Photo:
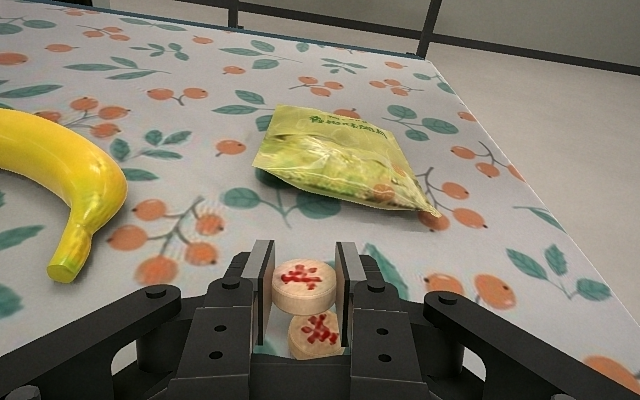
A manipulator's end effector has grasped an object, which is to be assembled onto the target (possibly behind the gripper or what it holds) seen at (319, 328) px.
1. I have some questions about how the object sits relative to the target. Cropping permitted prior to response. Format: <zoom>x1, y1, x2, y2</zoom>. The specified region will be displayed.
<zoom>220, 230, 390, 400</zoom>
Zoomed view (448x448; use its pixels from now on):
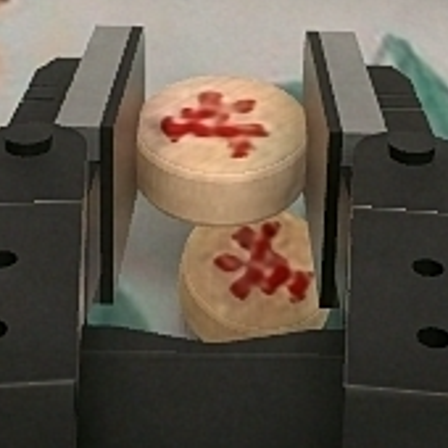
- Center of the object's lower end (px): [221, 174]
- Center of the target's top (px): [261, 260]
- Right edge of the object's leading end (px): [308, 183]
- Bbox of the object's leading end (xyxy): [133, 124, 307, 232]
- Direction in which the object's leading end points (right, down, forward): [-0.03, 0.91, 0.41]
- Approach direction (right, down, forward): [-0.15, 0.81, 0.57]
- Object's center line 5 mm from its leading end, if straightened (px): [226, 150]
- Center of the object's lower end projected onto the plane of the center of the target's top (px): [201, 278]
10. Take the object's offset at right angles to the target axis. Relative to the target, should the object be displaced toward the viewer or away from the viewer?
Away from the viewer
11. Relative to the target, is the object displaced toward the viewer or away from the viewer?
Toward the viewer
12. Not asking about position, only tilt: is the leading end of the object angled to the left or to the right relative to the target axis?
Right
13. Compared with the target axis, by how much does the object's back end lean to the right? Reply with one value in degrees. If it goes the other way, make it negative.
-8
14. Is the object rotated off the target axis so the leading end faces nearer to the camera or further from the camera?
Nearer
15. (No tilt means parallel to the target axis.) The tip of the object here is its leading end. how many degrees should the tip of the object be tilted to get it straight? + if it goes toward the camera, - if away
-10°
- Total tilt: 13 degrees
